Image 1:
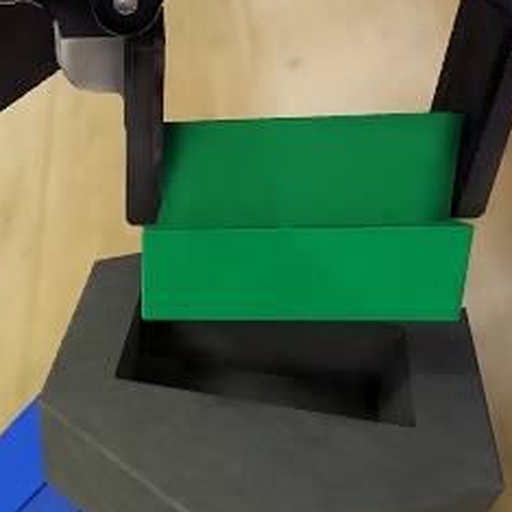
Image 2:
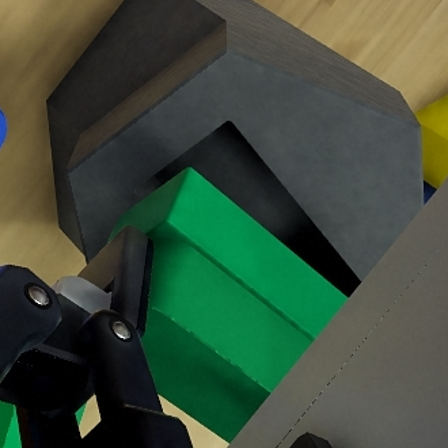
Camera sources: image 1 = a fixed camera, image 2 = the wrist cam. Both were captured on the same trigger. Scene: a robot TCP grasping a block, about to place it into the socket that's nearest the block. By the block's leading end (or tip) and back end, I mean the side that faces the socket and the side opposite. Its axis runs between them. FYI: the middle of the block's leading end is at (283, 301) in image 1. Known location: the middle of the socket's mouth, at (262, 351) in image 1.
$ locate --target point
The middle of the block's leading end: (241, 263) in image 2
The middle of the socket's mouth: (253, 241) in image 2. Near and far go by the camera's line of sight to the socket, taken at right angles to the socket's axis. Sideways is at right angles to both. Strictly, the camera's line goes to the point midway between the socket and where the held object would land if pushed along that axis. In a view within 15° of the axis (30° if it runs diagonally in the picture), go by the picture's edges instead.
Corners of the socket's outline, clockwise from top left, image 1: (141, 289), (404, 325), (416, 429), (113, 378)
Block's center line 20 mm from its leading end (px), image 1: (290, 212)
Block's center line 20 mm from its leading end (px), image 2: (222, 321)
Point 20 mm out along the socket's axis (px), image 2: (256, 276)
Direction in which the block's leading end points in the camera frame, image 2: [0.25, -0.70, 0.66]
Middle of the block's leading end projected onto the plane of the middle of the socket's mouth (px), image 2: (240, 241)
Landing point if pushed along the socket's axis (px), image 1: (273, 345)
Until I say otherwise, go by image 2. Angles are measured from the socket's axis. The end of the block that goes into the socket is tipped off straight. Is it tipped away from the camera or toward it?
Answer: toward
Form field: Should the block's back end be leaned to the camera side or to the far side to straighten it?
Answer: The back end should be leaned 20° to the camera side.
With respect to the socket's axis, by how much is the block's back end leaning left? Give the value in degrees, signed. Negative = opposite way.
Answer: 16
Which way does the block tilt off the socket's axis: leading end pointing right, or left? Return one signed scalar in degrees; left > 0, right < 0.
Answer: -16
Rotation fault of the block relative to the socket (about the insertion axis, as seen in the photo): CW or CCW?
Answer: CCW
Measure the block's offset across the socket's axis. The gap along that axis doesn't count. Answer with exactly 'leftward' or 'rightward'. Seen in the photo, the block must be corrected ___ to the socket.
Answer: rightward
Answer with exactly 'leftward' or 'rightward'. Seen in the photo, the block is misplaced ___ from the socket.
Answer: leftward
